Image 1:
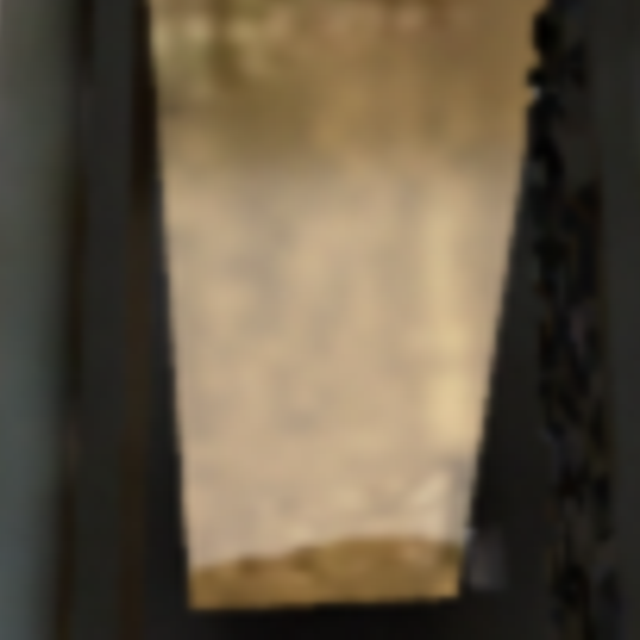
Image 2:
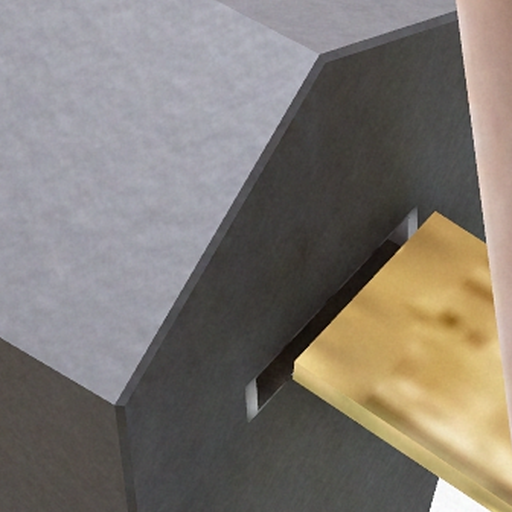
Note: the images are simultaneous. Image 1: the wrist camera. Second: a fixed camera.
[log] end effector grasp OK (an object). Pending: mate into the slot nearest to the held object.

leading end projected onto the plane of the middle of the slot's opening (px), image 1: x=322, y=591
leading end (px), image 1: x=323, y=585
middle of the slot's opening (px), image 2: x=333, y=312

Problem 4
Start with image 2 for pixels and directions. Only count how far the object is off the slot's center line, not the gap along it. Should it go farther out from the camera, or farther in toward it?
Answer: Farther out from the camera, 1.0 mm.

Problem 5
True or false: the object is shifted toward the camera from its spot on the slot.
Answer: True
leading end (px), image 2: x=364, y=293
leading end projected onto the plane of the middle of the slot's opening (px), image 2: x=345, y=283
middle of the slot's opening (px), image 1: x=345, y=562
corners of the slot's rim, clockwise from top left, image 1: x=204, y=538, x=483, y=528, x=486, y=586, x=204, y=596

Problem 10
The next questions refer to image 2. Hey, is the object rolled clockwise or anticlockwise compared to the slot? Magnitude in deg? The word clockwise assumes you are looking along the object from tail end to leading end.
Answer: 1° anticlockwise
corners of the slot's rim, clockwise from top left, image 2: x=407, y=216, x=408, y=249, x=258, y=410, x=255, y=378

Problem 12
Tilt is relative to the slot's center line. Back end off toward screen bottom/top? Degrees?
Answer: Toward screen bottom, 4°

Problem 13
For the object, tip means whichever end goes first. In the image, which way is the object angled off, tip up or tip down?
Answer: Tip up
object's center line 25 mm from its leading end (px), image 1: x=328, y=461
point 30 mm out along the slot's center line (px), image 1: x=353, y=459

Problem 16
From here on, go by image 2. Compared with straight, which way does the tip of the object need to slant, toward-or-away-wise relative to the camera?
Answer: Away from the camera

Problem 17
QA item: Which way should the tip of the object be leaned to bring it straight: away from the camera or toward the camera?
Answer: The tip should be leaned 6° away from the camera.
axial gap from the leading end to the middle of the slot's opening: 2.2 mm
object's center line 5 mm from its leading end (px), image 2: x=408, y=322

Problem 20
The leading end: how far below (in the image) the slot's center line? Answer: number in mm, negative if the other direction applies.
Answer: -2.9

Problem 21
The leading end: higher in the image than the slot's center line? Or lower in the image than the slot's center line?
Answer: higher

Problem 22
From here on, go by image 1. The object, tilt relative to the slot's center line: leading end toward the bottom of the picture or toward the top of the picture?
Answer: down

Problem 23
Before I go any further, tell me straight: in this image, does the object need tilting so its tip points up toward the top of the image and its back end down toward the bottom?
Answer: Yes
